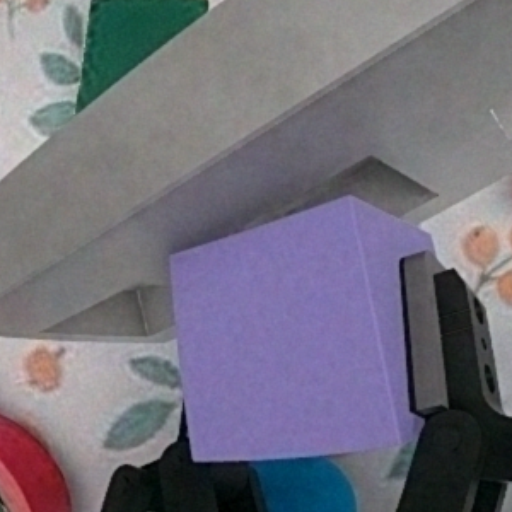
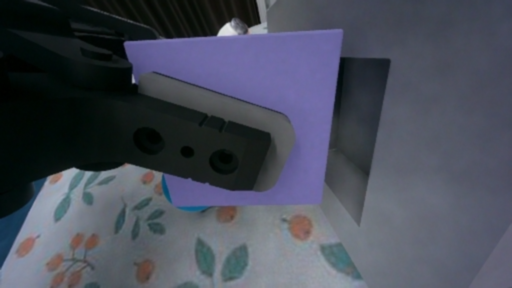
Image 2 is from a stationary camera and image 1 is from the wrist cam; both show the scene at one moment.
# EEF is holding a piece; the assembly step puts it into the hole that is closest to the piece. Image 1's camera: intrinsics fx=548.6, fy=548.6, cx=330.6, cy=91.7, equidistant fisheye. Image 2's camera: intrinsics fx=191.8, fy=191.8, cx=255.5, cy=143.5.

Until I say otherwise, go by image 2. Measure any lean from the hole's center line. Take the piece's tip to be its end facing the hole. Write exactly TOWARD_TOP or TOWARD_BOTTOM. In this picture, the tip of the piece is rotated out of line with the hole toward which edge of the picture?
TOWARD_BOTTOM
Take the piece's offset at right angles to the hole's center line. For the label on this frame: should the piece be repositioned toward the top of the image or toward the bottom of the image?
Bottom
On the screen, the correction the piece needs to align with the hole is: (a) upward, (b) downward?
(b) downward
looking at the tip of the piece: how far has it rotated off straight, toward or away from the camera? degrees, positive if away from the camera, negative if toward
-7°
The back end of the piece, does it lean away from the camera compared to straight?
Yes
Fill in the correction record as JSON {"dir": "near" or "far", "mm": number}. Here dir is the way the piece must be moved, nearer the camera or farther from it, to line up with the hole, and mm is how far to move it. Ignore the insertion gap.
{"dir": "near", "mm": 1.7}
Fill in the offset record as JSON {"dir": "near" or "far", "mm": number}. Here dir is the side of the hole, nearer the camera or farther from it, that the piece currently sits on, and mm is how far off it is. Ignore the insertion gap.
{"dir": "far", "mm": 1.7}
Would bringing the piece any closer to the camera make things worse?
No
